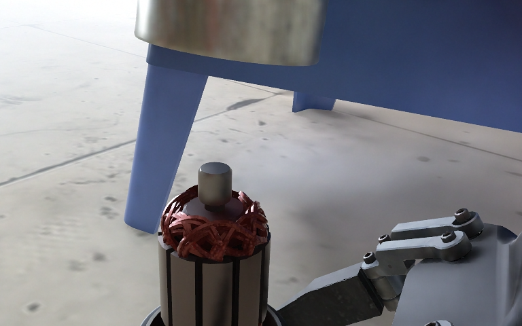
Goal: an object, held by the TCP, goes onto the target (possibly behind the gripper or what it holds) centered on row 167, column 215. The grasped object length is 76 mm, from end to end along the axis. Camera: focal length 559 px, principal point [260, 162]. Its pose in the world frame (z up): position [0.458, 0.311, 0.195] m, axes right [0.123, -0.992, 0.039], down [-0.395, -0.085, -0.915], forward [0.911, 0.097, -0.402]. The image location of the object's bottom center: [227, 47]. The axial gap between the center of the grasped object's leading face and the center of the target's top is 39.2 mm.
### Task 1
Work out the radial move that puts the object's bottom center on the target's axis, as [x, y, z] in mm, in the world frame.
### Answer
[-8.0, 2.3, 0.0]
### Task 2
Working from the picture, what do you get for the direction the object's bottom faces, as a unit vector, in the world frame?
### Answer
[-0.12, 0.10, -0.99]
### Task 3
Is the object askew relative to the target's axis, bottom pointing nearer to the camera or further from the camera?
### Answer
nearer
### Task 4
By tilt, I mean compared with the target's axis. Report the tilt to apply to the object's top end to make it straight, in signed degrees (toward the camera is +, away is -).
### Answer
+6°
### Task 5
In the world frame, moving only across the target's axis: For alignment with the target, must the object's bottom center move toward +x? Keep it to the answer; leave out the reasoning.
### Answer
no
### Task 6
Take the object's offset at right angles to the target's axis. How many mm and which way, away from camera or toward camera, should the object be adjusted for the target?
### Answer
7.5 mm toward the camera.
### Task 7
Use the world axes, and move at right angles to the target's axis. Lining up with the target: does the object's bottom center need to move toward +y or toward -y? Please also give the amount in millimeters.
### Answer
+y, 2.3 mm
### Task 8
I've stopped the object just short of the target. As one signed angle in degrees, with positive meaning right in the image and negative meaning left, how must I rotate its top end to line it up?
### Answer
-7°
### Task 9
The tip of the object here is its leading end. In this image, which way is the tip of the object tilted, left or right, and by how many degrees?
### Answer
Left, 7 degrees
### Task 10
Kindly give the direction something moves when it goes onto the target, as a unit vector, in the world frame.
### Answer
[0.00, 0.00, -1.00]
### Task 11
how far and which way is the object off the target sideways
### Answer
3.7 mm right
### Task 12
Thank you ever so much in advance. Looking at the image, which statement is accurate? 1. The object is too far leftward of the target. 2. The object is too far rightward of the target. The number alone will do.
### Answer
2
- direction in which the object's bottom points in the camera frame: [-0.15, 0.94, 0.30]
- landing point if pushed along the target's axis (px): [226, 159]
